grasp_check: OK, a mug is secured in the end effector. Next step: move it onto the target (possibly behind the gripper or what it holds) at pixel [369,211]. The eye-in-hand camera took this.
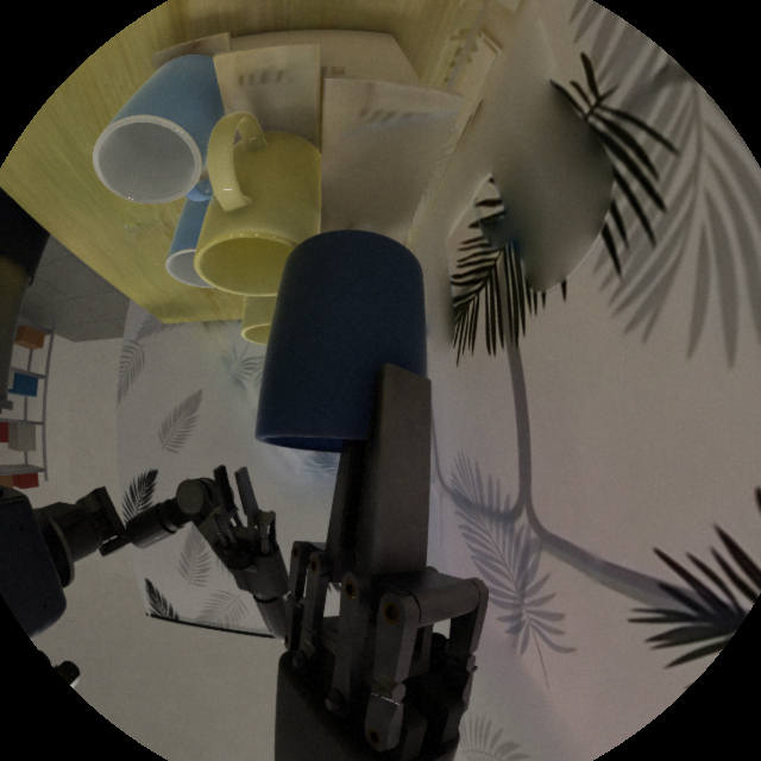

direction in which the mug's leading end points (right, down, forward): [0.03, -0.95, 0.31]
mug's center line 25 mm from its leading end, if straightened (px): (353, 315)
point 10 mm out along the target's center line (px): (369, 222)
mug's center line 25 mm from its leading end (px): (350, 312)
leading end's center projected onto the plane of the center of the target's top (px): (353, 210)
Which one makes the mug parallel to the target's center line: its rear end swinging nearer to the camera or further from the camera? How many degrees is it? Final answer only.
further, 9 degrees
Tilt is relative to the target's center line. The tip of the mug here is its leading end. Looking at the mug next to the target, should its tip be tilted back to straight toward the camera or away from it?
Its tip should be tilted back toward the camera.
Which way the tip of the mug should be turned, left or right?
It should be turned to the left.
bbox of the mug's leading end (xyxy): [286, 227, 421, 310]
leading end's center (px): (353, 276)
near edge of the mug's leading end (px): (351, 227)
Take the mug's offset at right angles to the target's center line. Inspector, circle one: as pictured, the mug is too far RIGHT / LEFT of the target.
Left
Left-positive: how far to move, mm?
-10.4 mm
